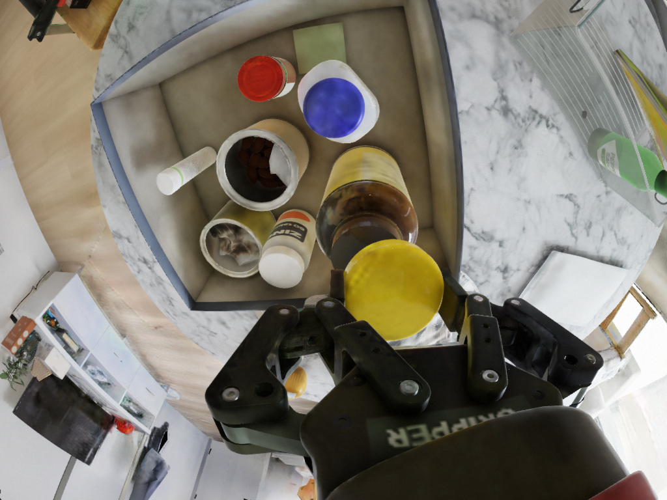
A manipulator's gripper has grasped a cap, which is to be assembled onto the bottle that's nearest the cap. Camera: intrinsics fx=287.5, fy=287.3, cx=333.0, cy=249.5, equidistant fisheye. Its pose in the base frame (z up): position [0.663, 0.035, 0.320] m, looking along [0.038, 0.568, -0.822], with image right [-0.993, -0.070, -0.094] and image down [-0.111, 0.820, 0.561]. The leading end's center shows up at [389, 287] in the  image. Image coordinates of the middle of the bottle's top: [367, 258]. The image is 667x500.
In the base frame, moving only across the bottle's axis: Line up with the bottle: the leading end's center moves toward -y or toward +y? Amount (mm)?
6.3 mm +y
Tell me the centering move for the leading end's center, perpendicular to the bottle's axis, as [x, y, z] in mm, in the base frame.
[12.4, 6.3, 0.0]
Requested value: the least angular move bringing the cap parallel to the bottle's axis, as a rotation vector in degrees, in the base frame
[-21, 3, 0]
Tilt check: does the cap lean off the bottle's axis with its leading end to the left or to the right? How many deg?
7° left
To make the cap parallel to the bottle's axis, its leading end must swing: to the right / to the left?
right
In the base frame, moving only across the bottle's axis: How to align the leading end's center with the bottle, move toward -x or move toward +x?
+x
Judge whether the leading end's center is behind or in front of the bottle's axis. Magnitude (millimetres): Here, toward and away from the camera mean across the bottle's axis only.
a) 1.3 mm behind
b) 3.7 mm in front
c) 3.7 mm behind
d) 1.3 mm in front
b
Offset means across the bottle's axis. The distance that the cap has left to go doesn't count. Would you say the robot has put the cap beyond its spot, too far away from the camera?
No
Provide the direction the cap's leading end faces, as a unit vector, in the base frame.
[0.05, 0.35, -0.93]
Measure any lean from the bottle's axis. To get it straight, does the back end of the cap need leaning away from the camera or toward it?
Away from the camera
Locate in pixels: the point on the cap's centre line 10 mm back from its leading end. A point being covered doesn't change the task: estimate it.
[392, 293]
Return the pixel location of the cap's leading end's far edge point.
[392, 329]
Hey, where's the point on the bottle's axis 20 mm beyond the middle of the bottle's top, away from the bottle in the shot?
[367, 277]
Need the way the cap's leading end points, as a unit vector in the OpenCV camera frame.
[0.02, -0.24, 0.97]
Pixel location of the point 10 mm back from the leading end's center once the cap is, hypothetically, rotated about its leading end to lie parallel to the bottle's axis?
[390, 299]
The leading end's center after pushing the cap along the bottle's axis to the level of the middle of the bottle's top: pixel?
[386, 252]
